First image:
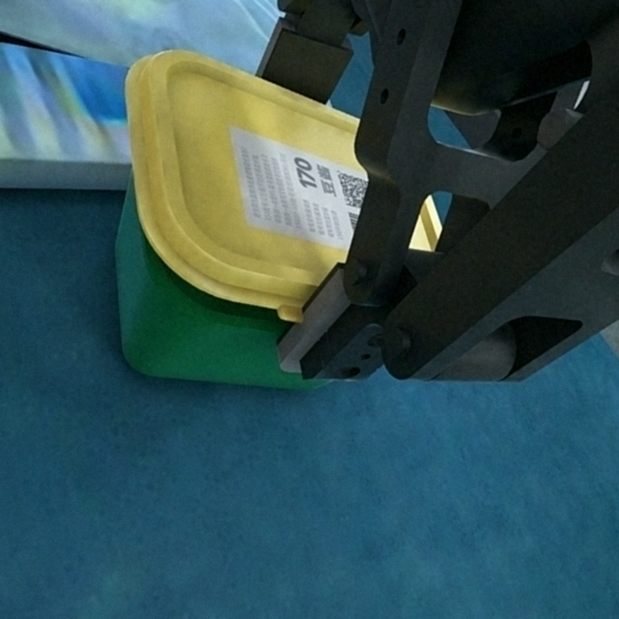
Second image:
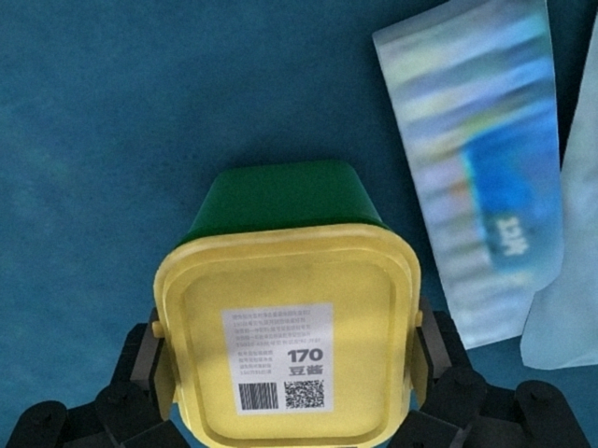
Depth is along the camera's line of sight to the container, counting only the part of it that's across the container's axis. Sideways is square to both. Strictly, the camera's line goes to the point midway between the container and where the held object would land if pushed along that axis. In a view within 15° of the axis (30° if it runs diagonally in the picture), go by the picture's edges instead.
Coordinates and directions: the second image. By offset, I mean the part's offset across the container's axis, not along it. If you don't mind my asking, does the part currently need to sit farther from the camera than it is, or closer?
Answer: farther
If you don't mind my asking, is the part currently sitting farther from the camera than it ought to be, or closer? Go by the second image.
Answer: closer
